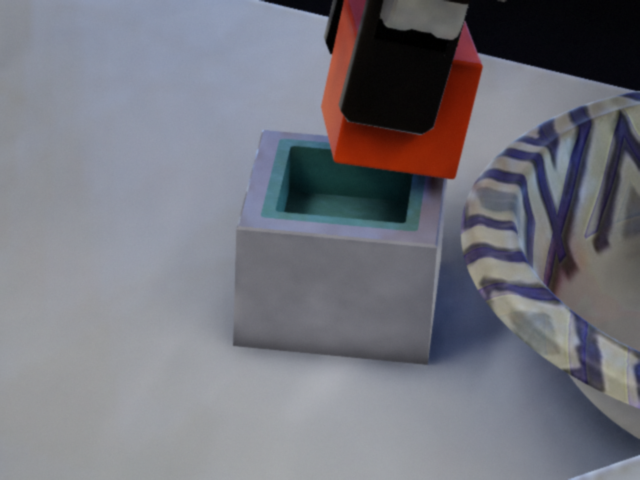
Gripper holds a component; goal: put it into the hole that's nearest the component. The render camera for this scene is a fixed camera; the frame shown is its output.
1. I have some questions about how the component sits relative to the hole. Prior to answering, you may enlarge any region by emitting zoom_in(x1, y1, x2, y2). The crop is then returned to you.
zoom_in(250, 70, 600, 420)
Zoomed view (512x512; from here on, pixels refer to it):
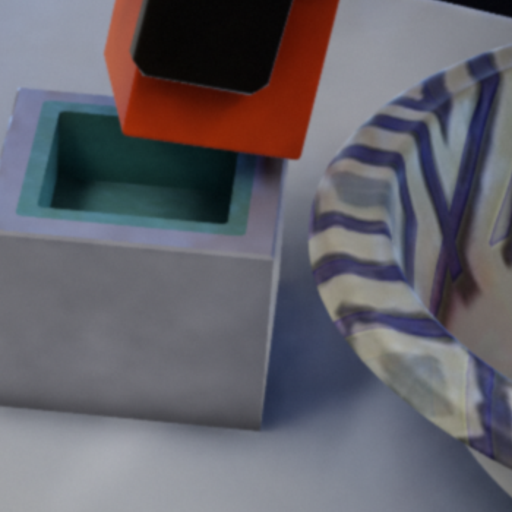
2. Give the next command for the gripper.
Swing the component's top 9° left and 5° to the near side, pivoting on its bottom. Roll it 12° clockwise, as seen from its top. Move the component 8.8 mm left and 8.9 mm to the near side. Then guide it straight in.
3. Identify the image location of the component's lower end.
[199, 108]
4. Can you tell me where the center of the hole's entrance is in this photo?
[141, 166]
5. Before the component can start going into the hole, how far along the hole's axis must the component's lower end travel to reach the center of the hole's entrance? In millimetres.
6.3 mm
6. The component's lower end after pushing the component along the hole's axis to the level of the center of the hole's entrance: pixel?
[197, 141]
